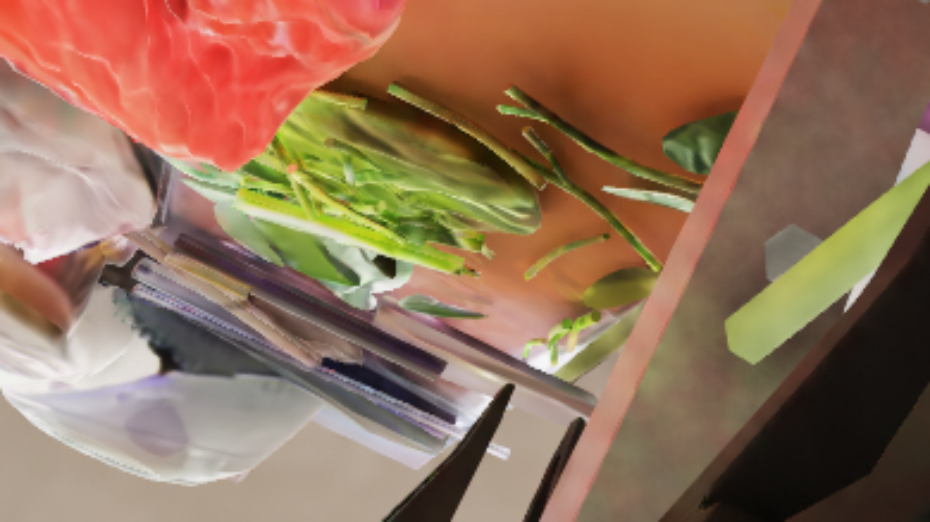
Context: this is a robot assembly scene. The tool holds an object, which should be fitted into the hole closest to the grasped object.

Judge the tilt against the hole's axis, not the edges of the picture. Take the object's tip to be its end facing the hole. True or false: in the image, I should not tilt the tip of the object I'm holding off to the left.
True
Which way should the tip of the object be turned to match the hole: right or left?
Right
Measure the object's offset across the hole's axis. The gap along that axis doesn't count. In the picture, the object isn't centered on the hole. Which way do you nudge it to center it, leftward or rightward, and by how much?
Rightward, 9.9 mm
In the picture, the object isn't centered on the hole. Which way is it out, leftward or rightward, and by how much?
Leftward, 9.9 mm
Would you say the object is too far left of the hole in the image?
Yes
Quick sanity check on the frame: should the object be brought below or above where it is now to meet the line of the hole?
Above
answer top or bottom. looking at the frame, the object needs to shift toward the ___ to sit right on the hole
top
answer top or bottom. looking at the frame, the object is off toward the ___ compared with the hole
bottom
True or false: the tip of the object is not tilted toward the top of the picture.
True
